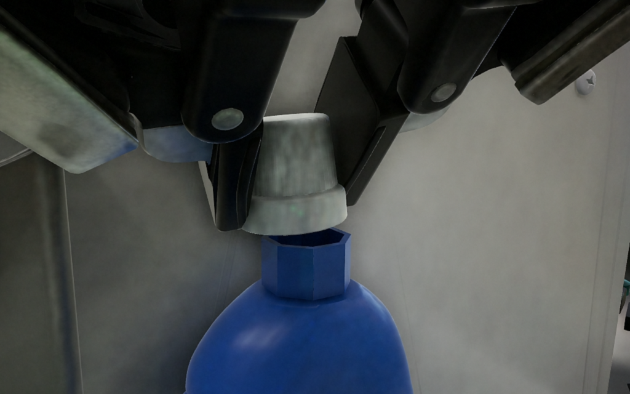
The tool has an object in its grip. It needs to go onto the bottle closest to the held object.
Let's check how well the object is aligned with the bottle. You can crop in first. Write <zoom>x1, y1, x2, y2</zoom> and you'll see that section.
<zoom>210, 70, 420, 280</zoom>
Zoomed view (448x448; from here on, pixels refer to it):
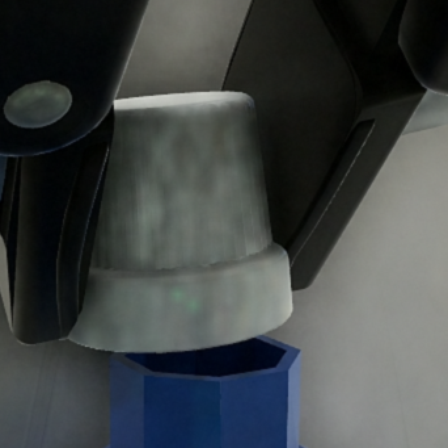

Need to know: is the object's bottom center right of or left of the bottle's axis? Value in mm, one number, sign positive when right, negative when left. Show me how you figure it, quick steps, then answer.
Bottom at (177, 319), bottle at (207, 353)
Gap along the axis ≈ 2.2 mm
Pushed straight on, it lands at (177, 339)
Its miss has a component of 30.3 px left
Scale that way ≈ 9.37 px/mm
Offset = 30.3 / 9.37 = 3.2 mm
Answer: -3.2

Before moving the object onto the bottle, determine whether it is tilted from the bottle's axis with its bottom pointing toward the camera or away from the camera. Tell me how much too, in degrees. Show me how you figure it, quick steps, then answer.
If it were straight, the object would be seen about 76° from end-on
It's seen about 74° from end-on
Its tail end leans 76 - 74 = 2° toward the camera, so its bottom points away from the camera
Answer: Away, 2°

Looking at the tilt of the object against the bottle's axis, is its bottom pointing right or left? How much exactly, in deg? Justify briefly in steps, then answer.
Bottom at (177, 319)
20 mm back along its center line: (158, 135)
If it were straight, that would be at (177, 134)
The difference has a component of 18.5 px left
At about 9.56 px/mm, that's 18.5 / 9.56 = 1.9 mm
Its tail end leans asin(1.9 / 20) = 5° that way, so its bottom points right
Answer: Right, 5°

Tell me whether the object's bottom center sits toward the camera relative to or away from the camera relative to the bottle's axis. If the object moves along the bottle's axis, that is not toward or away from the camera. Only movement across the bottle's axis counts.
Away

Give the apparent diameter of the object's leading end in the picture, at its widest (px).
232 px

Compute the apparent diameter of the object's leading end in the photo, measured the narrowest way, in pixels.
65 px

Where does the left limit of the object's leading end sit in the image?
(61, 330)

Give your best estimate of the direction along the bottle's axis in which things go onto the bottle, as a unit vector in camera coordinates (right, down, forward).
[-0.01, 0.98, 0.19]

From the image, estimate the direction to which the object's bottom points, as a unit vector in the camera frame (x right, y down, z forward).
[0.09, 0.97, 0.24]
